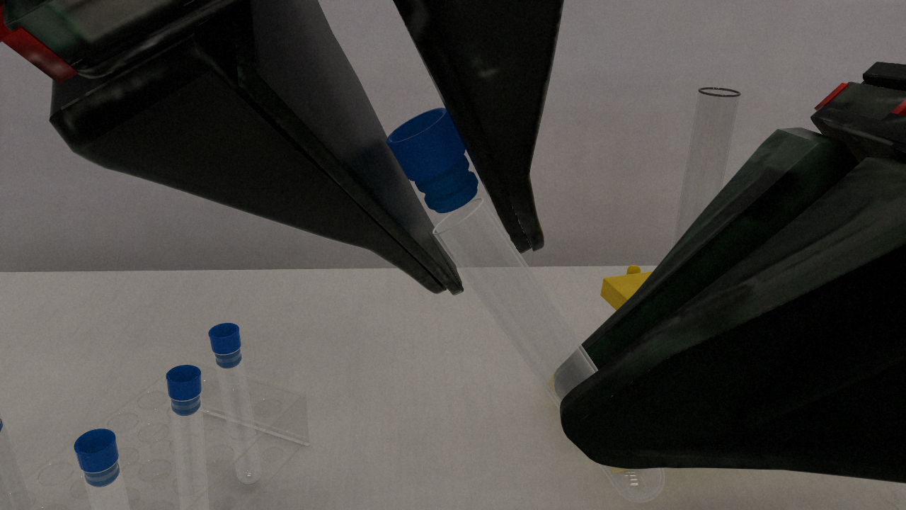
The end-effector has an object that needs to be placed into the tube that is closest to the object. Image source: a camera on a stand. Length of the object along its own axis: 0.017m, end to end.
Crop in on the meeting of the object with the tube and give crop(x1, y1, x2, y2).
crop(350, 70, 540, 260)
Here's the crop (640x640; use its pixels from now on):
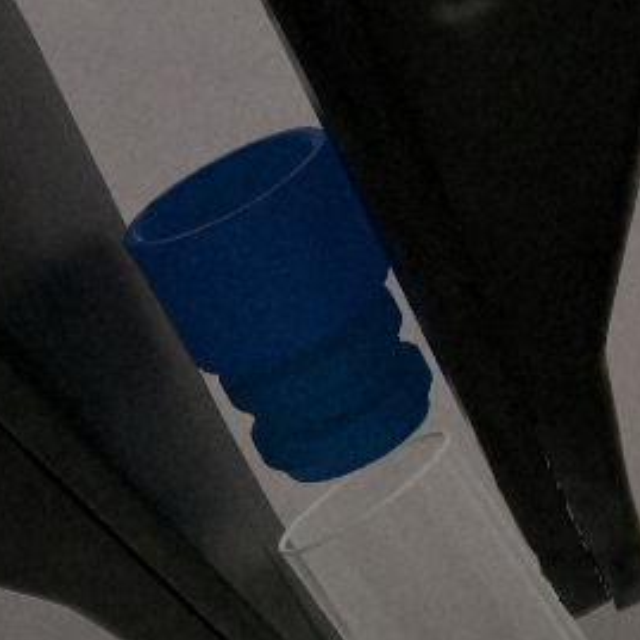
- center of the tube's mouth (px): (362, 489)
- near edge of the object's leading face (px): (377, 466)
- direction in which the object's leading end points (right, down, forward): [0.44, 0.79, 0.42]
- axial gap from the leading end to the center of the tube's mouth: 2.8 mm
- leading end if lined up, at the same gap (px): (335, 451)
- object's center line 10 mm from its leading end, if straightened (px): (260, 294)

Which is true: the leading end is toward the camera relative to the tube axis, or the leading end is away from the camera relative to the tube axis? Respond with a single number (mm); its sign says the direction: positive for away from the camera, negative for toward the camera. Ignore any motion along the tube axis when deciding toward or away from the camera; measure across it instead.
-0.3

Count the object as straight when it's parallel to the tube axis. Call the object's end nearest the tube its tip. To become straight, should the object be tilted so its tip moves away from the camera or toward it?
It should be tilted so its tip moves toward the camera.

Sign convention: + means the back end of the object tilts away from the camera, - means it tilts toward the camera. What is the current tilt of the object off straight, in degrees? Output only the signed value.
-11

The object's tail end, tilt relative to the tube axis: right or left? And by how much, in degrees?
6° right

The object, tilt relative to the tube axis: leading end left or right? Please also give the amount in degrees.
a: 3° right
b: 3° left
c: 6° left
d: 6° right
c
